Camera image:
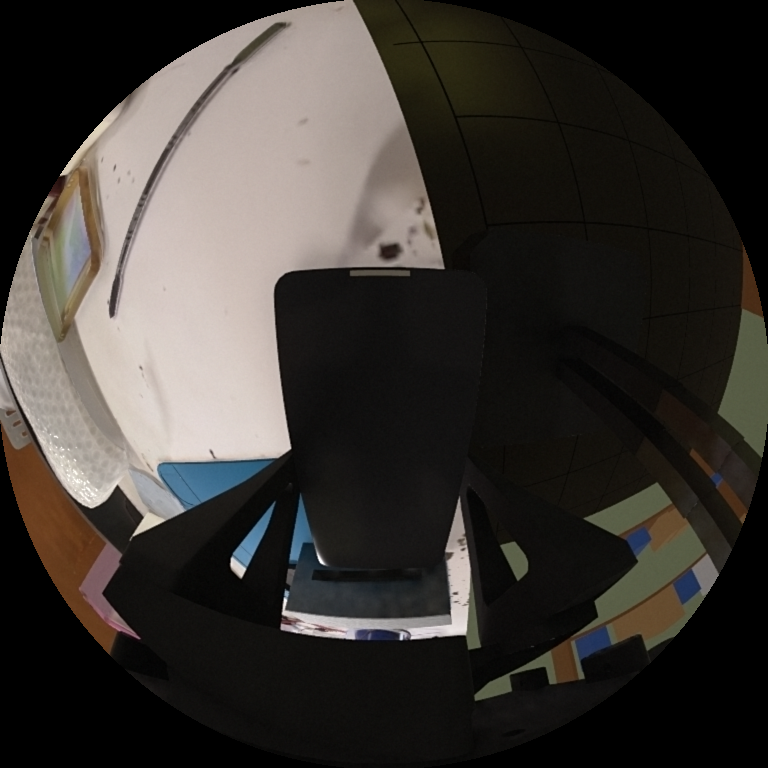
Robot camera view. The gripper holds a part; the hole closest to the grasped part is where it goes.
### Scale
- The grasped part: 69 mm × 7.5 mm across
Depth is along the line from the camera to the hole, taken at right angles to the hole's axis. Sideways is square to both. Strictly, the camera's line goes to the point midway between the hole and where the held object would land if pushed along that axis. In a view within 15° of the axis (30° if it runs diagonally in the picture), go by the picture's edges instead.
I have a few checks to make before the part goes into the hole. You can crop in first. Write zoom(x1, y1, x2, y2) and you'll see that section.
zoom(70, 240, 520, 690)
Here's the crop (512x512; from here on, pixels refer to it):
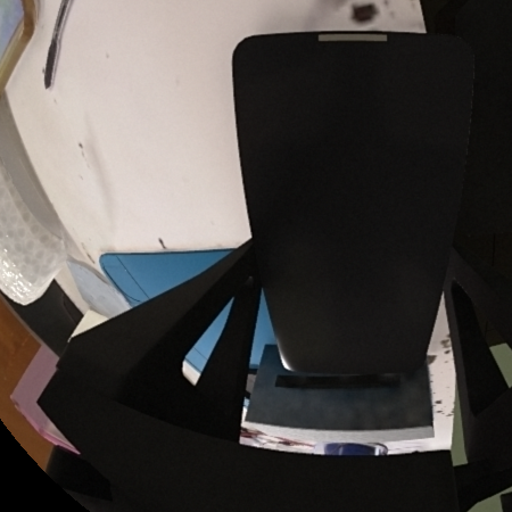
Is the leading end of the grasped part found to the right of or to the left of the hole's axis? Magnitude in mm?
right, 12.4 mm
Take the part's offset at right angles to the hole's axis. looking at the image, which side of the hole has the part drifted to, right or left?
right
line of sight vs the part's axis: 31.6 degrees
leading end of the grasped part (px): x=353, y=368
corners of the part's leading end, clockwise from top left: x=292, y=360, x=414, y=360, x=416, y=372, x=290, y=371
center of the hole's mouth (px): x=334, y=382
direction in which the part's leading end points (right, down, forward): [0.00, 0.94, 0.33]
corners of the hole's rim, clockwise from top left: x=277, y=374, x=399, y=372, x=400, y=385, x=274, y=386
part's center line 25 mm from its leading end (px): x=353, y=341
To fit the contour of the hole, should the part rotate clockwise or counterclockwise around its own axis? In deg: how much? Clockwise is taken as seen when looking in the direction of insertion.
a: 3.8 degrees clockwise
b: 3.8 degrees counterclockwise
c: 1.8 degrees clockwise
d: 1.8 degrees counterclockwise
a
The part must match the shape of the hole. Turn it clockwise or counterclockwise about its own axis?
clockwise
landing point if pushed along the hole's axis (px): x=358, y=376
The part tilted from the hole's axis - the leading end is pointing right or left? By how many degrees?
left, 15.1 degrees
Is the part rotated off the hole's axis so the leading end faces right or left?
left
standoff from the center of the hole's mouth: 10.3 mm
